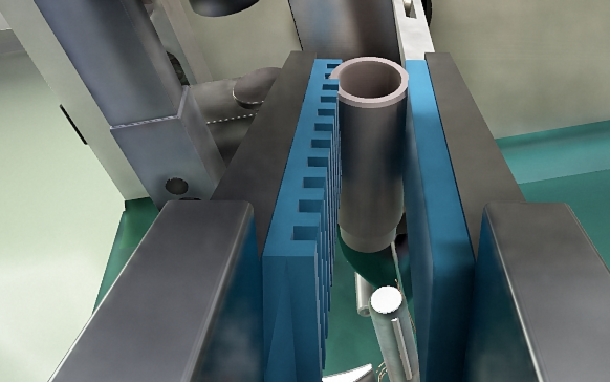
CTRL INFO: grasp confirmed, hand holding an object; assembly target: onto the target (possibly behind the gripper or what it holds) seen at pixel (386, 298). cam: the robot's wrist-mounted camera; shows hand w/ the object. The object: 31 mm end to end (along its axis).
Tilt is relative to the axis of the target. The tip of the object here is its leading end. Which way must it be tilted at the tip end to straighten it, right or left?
right
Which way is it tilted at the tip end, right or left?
left
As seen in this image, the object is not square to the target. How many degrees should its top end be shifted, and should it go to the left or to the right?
9 degrees, to the left
